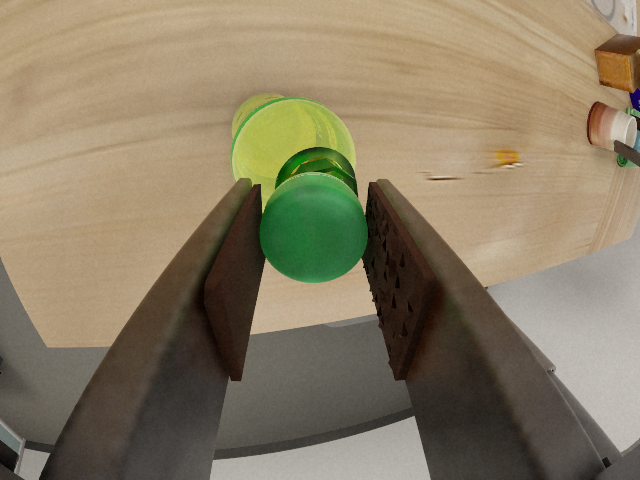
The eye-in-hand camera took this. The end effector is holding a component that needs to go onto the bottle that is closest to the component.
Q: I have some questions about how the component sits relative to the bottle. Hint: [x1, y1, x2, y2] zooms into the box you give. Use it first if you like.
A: [170, 150, 380, 360]
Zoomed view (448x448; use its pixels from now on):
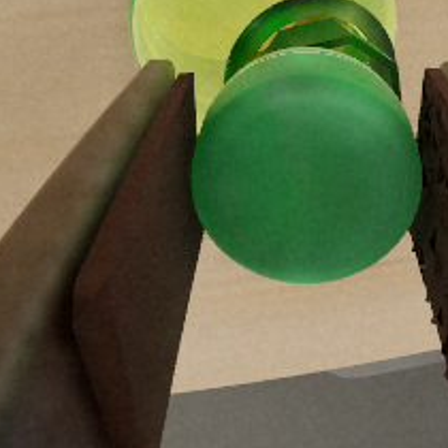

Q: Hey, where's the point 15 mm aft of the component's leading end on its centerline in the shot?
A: (306, 192)

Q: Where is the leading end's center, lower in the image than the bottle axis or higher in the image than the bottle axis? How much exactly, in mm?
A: Lower, 0.4 mm

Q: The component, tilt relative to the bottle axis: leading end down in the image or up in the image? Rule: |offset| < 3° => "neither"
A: neither

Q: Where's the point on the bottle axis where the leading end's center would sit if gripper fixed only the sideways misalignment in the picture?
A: (357, 135)

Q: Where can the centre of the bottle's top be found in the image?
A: (335, 108)

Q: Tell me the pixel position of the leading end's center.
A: (306, 144)

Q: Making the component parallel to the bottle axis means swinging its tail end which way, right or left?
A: Right

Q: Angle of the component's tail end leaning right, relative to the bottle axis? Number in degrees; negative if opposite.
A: -14

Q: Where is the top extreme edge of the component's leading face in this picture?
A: (305, 46)

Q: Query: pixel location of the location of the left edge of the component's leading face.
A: (205, 146)

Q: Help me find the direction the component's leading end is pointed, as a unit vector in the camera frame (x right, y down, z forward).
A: [-0.02, -0.46, 0.89]

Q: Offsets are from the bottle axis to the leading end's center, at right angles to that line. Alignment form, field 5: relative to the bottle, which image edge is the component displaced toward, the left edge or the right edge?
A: Left edge

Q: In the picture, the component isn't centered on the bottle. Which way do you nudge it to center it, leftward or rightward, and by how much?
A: Rightward, 7.7 mm

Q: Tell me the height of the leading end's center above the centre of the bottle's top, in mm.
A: 11.2 mm

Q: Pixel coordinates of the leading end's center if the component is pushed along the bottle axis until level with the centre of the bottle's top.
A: (288, 115)
